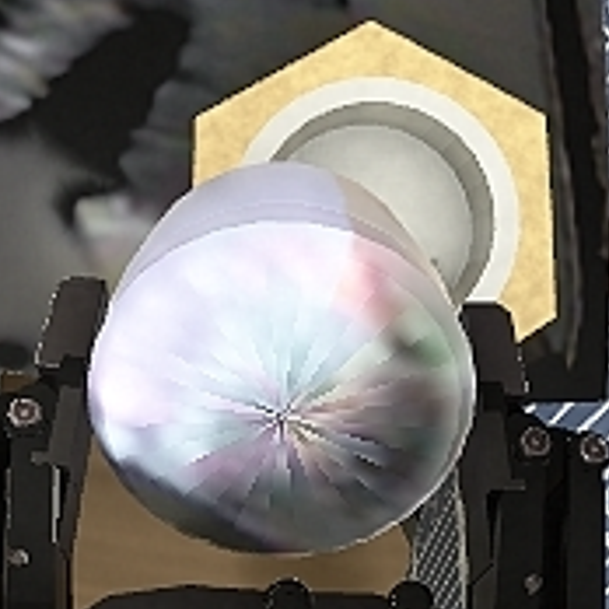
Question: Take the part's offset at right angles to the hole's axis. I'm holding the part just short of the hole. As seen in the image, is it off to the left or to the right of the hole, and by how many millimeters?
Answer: To the left, 23.7 mm

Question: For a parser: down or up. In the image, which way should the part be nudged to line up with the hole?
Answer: up

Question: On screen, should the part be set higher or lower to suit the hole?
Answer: higher

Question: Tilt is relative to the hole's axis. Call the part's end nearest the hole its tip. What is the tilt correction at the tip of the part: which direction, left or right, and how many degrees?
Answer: Right, 2°

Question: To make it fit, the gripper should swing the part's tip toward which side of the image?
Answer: Right

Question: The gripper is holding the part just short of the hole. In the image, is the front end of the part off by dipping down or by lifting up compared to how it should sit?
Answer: up

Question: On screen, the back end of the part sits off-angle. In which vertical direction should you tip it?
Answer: Up
